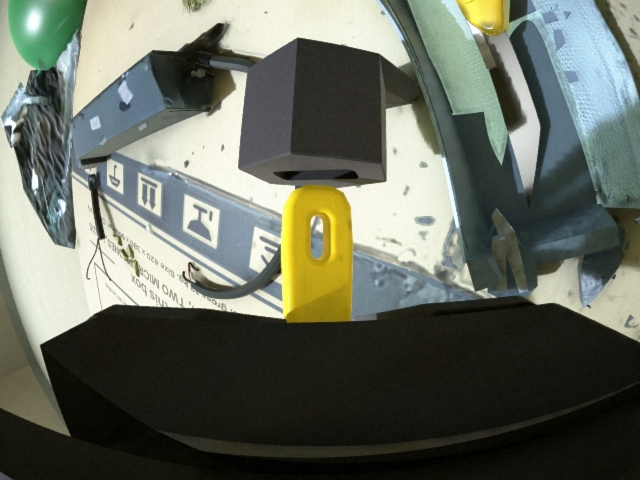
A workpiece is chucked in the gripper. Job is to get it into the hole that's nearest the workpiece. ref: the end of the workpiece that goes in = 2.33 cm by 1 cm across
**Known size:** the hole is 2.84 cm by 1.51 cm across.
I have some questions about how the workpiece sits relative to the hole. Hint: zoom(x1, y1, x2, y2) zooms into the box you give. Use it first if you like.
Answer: zoom(220, 160, 410, 350)
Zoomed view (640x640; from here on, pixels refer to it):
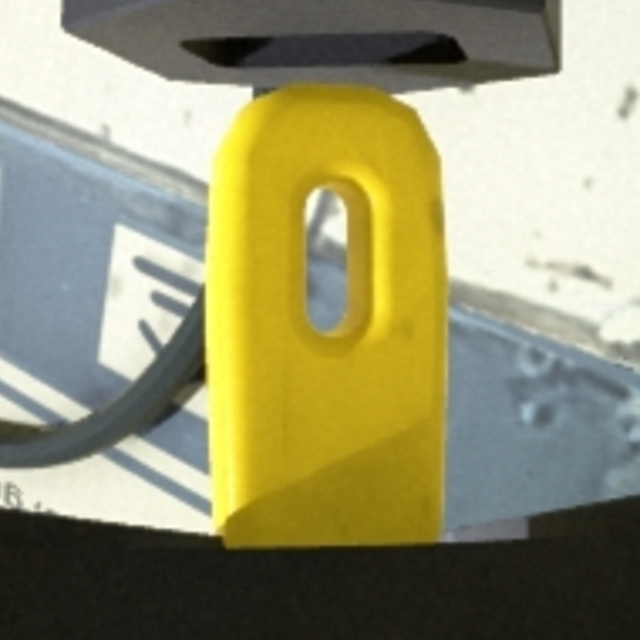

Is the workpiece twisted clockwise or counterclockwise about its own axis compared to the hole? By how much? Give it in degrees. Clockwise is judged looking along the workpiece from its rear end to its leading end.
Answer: Clockwise, 31°

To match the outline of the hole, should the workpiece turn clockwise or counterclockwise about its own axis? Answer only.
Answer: Counterclockwise

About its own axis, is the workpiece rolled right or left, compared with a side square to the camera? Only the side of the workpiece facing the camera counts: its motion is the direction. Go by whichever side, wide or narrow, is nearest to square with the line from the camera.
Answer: Right

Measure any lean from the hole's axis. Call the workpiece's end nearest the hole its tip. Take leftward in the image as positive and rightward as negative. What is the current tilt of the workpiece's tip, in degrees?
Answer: 2°

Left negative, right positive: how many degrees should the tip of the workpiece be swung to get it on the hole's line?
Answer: 2°

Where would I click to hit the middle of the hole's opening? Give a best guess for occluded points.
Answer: (325, 51)

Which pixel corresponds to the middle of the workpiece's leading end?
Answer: (326, 89)

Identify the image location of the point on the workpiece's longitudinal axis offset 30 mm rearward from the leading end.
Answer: (327, 383)

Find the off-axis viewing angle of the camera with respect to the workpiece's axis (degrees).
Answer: 80°

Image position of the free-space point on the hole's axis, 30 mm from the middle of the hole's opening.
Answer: (315, 345)

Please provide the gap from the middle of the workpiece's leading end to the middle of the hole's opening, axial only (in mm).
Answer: 3.9 mm

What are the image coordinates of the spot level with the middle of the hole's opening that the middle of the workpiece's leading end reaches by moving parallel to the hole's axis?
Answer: (328, 52)

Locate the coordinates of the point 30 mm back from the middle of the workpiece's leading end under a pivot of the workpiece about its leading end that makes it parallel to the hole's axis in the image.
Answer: (317, 383)

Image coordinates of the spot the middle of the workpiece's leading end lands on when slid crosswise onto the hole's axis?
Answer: (323, 88)
